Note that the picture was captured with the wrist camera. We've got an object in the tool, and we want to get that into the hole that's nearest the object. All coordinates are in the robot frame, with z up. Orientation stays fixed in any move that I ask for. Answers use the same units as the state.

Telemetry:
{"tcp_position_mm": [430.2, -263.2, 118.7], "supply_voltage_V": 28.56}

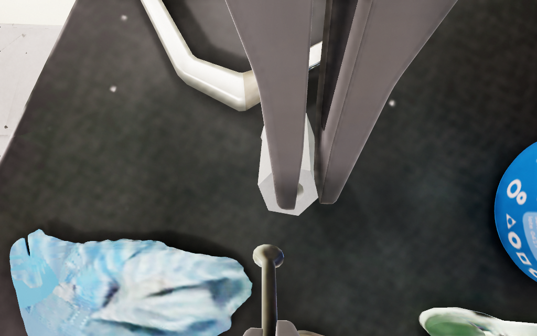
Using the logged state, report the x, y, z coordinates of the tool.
[430.2, -263.2, 118.7]
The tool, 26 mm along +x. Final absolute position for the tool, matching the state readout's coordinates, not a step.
[456.2, -263.2, 118.7]
